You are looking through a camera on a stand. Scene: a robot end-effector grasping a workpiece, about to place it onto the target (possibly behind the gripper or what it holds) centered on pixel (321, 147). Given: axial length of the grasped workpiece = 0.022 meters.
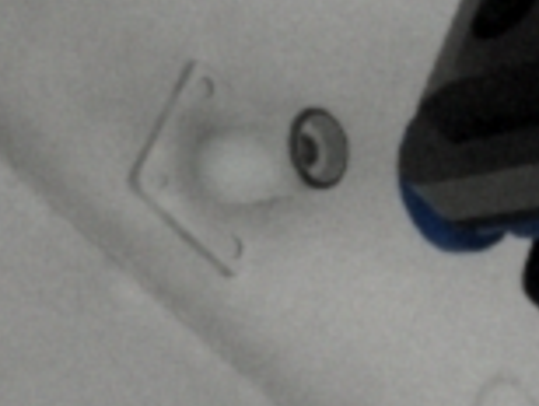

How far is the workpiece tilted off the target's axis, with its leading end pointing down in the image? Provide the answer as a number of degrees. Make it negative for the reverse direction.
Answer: 1
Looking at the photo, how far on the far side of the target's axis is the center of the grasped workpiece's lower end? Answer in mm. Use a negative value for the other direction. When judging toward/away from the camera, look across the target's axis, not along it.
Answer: 3.4
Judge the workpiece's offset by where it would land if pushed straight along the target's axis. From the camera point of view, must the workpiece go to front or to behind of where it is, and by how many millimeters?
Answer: To front, 3.4 mm
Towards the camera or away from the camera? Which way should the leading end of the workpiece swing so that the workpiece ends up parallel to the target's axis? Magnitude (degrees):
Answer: 2 deg towards
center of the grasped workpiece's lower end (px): [445, 179]
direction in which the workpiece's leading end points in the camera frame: [-0.63, 0.22, 0.75]
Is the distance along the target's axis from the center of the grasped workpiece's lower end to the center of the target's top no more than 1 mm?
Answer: no
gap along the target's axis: 12.2 mm
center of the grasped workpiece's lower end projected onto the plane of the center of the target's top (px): [353, 193]
